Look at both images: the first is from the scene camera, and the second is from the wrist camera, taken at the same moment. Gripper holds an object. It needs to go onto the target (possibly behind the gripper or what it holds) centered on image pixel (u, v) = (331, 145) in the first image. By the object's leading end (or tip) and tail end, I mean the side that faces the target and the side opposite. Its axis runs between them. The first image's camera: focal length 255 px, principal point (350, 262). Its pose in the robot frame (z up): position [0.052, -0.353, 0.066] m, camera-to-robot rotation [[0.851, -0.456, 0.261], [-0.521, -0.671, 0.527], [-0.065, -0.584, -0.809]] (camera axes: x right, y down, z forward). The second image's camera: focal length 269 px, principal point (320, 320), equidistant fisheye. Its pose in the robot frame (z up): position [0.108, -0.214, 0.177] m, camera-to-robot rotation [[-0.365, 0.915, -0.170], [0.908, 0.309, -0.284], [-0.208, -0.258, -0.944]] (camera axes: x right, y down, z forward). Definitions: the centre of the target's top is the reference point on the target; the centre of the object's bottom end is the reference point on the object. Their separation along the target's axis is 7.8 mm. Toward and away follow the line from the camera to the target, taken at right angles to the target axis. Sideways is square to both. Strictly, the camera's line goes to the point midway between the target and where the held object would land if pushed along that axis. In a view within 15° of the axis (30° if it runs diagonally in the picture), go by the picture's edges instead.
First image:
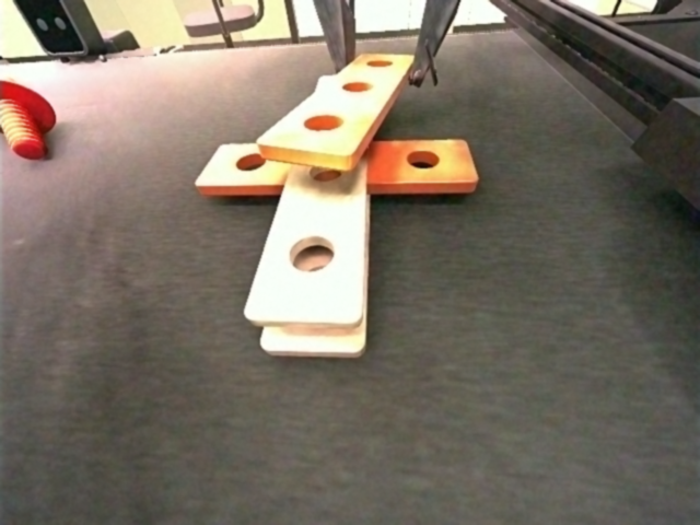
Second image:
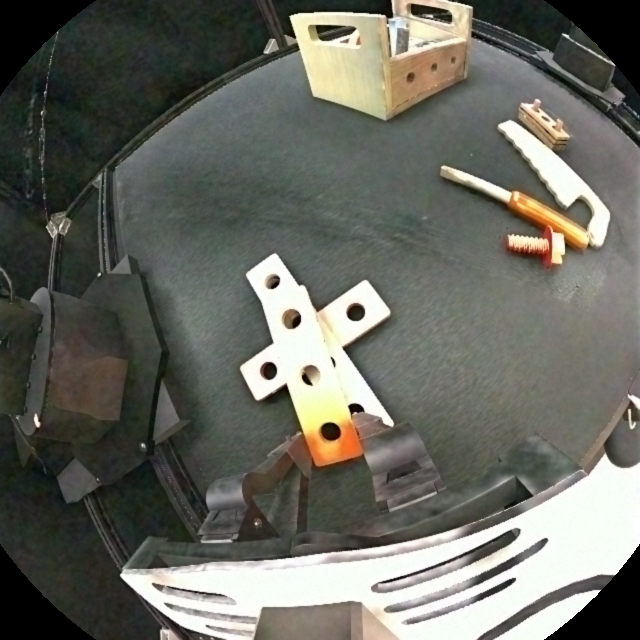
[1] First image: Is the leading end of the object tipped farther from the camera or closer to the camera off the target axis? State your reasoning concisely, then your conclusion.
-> If it were straight, the object would be seen about 68° from end-on
It's seen about 73° from end-on
Its tail end leans 73 - 68 = 5° farther from the camera, so its leading end points closer to the camera
Answer: Closer

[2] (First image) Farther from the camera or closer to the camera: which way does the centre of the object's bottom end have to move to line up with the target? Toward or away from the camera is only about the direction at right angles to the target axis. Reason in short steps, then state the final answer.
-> The first image: leading end at (358, 100), target at (331, 145)
The second image: leading end at (311, 375), target at (311, 342)
Let g be the gap along the axis, d the offset away from the first image's camera, and s the offset to the right in the first image
s ≈ 12.4 mm
In the first image it looks 15.5 mm out along the axis: 0.87 g + 0.49 d - 0.03 s = 15.5
In the second image it looks -12.5 mm out along the axis: 0.3 g - 0.93 d + 0.21 s = -12.5
Solving: g = 7.7 mm, d = 18.7 mm
Answer: Closer

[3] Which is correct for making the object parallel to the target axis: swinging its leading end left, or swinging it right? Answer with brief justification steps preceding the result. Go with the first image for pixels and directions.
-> Leading end at (358, 100)
10 mm back along its center line: (358, 71)
If it were straight, that would be at (358, 72)
The difference has a component of 0.9 px right
At about 2.6 px/mm, that's 0.9 / 2.6 = 0.3 mm
Its tail end leans asin(0.3 / 10) = 2° that way, so its leading end points left
Answer: Right

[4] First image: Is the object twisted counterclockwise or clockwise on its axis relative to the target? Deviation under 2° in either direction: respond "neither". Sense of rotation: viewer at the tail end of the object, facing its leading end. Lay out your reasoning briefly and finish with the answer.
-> Across its leading end, its midline runs from (325, 98) to (394, 103)
Matched to the target, that would run from (323, 101) to (395, 100)
So it's rolled about 15° clockwise
Answer: Clockwise
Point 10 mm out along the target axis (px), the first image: (328, 119)
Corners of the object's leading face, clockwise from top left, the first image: (257, 159), (362, 65), (415, 67), (352, 173)
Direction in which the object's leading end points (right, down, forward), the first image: [0.04, 0.65, 0.76]
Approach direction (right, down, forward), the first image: [0.07, 0.58, 0.81]
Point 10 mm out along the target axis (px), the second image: (307, 339)
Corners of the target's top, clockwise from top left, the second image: (244, 274), (275, 251), (396, 425), (356, 451)
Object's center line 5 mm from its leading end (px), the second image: (309, 376)
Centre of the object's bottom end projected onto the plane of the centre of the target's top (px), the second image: (314, 376)
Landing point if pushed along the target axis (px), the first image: (359, 120)
